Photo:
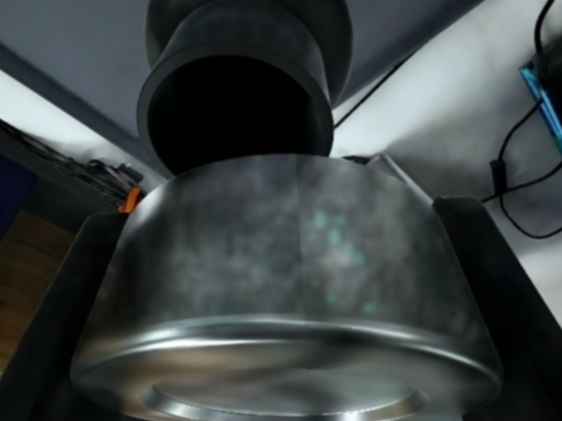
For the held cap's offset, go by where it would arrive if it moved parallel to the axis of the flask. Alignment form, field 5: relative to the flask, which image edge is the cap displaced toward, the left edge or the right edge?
Right edge
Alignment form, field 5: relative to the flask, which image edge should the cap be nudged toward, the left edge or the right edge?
Left edge
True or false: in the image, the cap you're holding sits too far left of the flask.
False
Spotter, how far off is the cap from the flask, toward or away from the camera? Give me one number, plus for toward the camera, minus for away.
-2.7 mm
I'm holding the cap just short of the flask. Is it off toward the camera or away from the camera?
It's off away from the camera.
